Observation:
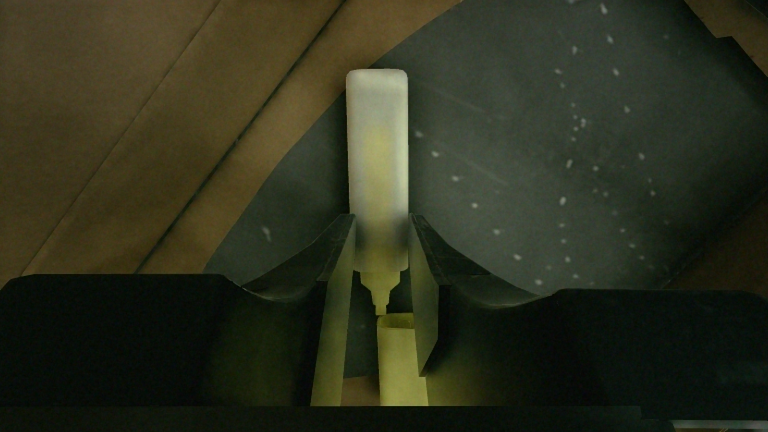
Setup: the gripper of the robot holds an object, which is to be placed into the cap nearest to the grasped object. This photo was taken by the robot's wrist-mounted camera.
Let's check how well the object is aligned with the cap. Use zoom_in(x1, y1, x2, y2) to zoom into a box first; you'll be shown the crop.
zoom_in(310, 230, 470, 390)
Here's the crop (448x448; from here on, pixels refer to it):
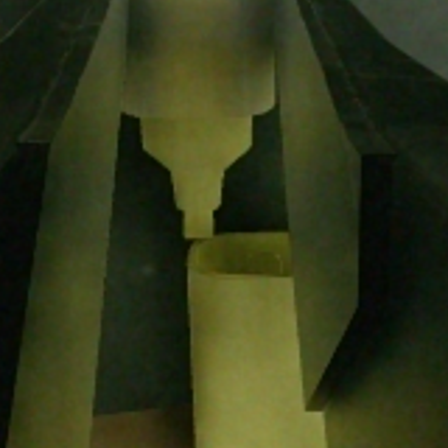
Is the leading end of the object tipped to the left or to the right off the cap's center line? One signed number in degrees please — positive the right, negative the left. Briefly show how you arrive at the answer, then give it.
Leading end at [198, 236]
30 mm back along its center line: [195, 54]
If it were straight, that would be at [192, 50]
The difference has a component of 3.7 px to the right
At about 6.69 px/mm, that's 3.7 / 6.69 = 0.6 mm
Its tail end leans asin(0.6 / 30) = 1° that way, so its leading end points to the left
=> -1
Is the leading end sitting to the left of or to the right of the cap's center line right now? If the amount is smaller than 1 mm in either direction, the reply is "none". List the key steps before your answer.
Leading end at [198, 236], cap at [264, 253]
Gap along the axis ≈ 2.2 mm
Pushed straight in, it lands at [199, 250]
Its miss has a component of 64.9 px to the left
Scale that way ≈ 6.45 px/mm
Offset = 64.9 / 6.45 = 10.1 mm
=> Left
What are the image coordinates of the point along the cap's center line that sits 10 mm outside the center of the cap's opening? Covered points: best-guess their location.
[262, 192]
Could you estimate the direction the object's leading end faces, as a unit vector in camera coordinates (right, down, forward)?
[0.01, 0.97, 0.25]
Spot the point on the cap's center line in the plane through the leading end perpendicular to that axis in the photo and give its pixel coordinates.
[263, 240]
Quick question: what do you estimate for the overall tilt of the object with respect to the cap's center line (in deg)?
4
